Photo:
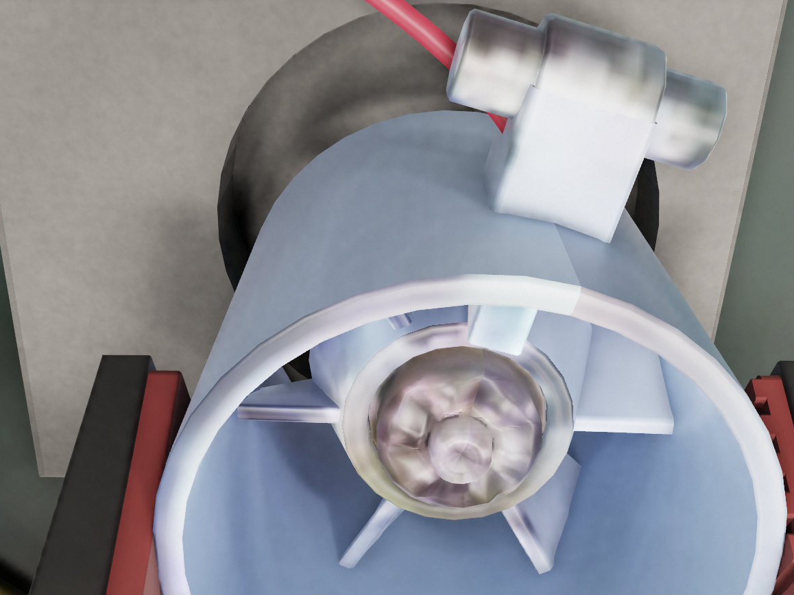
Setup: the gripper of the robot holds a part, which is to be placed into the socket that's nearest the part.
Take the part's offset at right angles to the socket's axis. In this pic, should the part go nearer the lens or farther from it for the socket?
Nearer
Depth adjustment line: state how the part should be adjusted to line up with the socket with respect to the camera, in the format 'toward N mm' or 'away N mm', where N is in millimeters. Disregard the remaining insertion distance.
toward 11 mm
